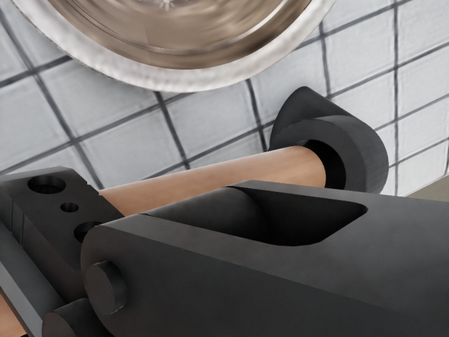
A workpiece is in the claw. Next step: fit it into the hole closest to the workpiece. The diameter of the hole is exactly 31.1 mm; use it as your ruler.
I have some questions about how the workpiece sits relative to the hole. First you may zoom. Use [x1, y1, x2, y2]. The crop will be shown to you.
[230, 110, 370, 250]
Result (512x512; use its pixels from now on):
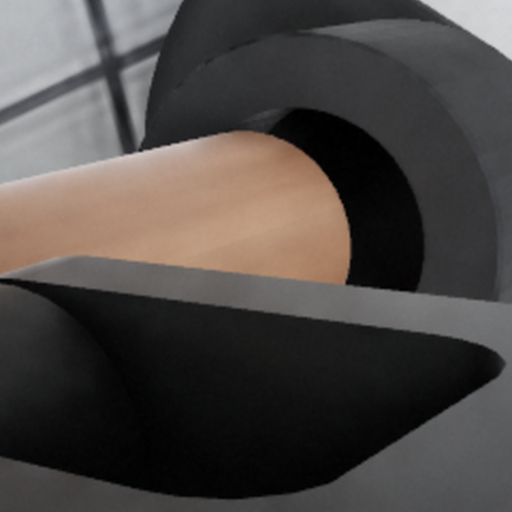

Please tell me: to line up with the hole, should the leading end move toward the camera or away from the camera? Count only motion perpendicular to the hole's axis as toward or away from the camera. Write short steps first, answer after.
Leading end at (257, 236), hole at (298, 236)
Gap along the axis ≈ 1.3 mm
Pushed straight in, it lands at (262, 234)
Its miss has a component of 32.5 px away from the camera
Scale that way ≈ 7.39 px/mm
Offset = 32.5 / 7.39 = 4.4 mm
Answer: toward

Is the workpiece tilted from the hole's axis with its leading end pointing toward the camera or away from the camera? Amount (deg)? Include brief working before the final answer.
If it were straight, the workpiece would be seen about 29° from end-on
It's seen about 32° from end-on
Its tail end leans 32 - 29 = 3° away from the camera, so its leading end points toward the camera
Answer: toward, 3 deg

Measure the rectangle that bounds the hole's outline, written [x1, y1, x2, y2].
[185, 107, 424, 363]

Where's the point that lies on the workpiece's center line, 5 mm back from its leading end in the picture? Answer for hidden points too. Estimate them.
(236, 243)

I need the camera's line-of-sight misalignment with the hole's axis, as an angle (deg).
27 deg

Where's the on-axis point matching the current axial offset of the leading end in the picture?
(293, 238)
